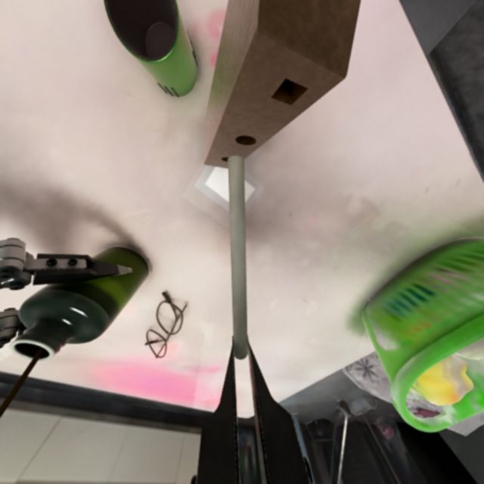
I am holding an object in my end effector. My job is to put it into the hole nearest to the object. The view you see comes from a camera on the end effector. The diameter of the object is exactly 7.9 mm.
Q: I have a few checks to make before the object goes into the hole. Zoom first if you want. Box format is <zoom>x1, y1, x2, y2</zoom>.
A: <zoom>200, 120, 300, 220</zoom>
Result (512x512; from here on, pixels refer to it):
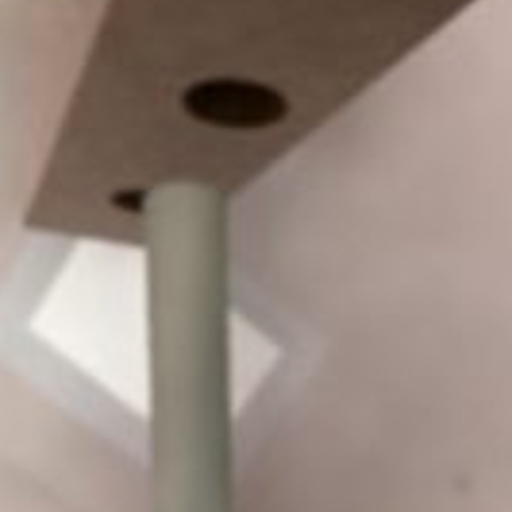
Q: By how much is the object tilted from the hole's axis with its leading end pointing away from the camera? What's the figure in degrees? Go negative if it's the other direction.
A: +7
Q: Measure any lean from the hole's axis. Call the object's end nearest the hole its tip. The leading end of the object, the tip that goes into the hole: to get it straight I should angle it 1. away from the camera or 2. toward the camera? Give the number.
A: 2
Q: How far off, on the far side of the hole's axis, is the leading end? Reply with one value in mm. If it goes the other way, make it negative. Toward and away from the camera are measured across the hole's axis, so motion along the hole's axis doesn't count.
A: +1.8
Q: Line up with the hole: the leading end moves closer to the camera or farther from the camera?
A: closer
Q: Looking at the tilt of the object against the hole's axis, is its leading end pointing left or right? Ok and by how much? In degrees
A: left, 5°
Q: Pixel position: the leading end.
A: [184, 197]
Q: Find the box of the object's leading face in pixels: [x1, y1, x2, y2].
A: [142, 177, 226, 215]
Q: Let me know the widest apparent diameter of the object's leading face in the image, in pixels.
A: 84 px
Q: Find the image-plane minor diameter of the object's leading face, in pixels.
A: 38 px
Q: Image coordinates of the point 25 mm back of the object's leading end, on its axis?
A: [191, 466]
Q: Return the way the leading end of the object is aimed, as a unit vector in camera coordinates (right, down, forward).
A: [-0.02, -0.99, -0.11]
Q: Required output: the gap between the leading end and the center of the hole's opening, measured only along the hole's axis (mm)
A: 7.4 mm
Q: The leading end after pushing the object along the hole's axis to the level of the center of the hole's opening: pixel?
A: [190, 109]
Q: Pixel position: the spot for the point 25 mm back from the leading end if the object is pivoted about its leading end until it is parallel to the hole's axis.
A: [169, 467]
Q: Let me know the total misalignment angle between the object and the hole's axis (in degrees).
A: 9°
